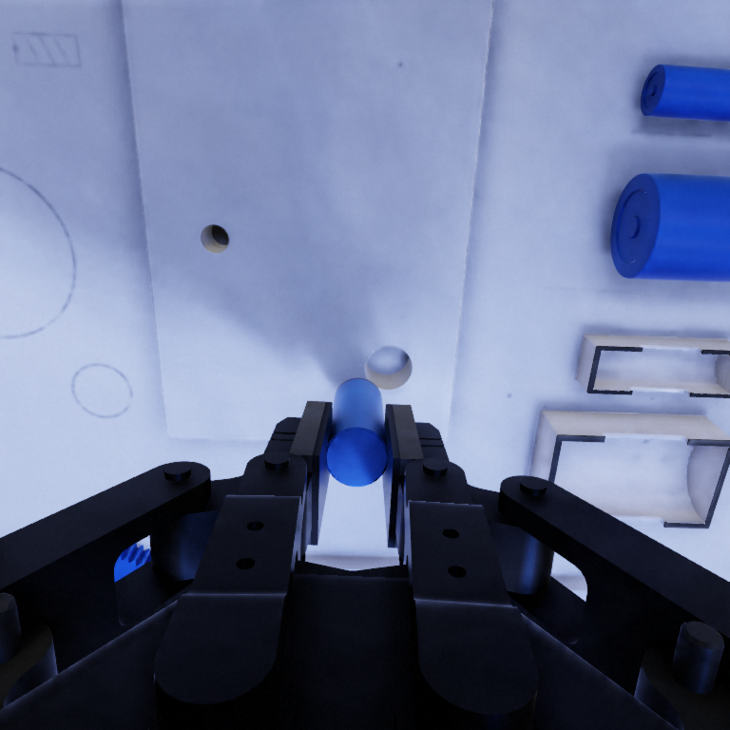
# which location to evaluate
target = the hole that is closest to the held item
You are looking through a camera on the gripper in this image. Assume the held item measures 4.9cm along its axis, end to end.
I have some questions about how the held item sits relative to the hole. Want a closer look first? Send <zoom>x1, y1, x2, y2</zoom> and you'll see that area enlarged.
<zoom>190, 240, 460, 510</zoom>
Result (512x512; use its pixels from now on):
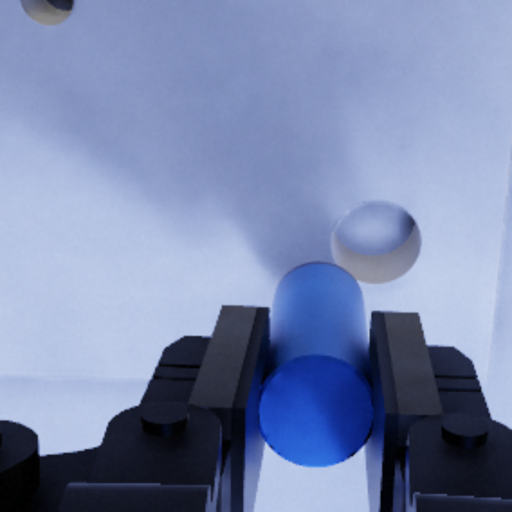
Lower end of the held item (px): [318, 304]
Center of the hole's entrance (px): [376, 243]
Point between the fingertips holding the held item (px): [317, 390]
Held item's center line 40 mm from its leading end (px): [315, 388]
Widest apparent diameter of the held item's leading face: 91 px
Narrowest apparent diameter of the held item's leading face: 86 px
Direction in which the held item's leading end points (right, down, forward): [0.00, -0.24, 0.97]
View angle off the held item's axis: 17.2°
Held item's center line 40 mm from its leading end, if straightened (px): [315, 425]
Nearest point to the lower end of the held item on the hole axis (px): [379, 276]
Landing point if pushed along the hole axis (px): [319, 269]
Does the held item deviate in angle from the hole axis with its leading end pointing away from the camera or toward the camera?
Away
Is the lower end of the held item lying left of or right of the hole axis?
Left
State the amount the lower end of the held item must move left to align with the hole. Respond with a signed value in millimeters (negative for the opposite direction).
-10.9
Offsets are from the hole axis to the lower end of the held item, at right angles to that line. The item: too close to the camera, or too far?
Too far
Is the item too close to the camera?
No.
